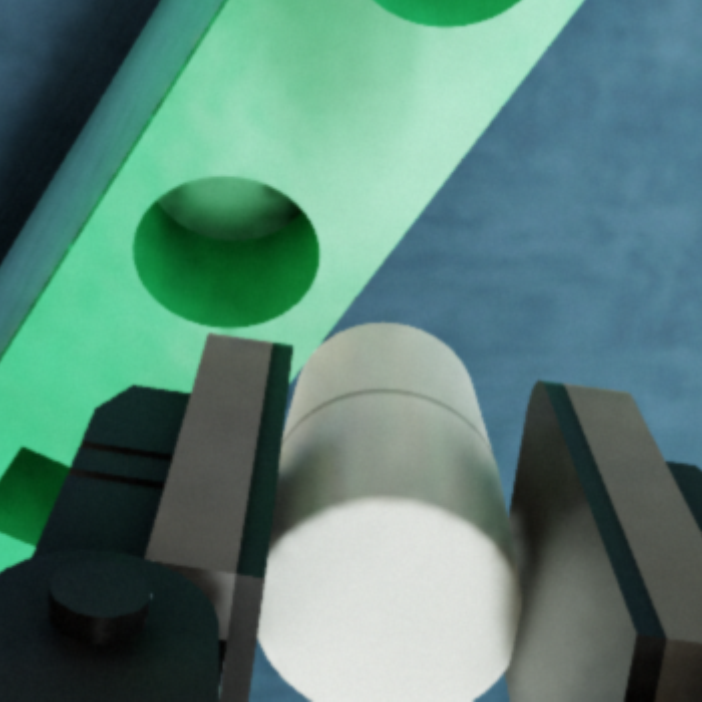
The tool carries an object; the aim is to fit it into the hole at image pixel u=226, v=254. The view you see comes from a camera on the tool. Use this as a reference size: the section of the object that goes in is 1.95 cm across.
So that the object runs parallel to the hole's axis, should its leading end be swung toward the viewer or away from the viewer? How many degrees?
10° toward

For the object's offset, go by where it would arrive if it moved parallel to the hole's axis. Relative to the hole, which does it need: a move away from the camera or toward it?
away

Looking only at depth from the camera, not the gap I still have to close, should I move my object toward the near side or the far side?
Toward the far side.

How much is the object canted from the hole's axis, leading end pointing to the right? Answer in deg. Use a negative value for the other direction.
3

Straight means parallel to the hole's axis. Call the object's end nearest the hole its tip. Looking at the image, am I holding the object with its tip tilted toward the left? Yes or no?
No

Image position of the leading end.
x=384, y=399

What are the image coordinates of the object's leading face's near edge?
x=387, y=319

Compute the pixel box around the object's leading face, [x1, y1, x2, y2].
[294, 319, 475, 477]

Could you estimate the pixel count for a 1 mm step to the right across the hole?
8.5

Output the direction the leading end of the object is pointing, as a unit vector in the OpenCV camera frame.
[0.09, -0.32, 0.94]

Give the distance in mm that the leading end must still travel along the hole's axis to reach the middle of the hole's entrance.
34.1 mm

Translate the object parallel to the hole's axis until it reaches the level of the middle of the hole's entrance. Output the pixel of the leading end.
x=369, y=194

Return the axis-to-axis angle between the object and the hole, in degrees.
11
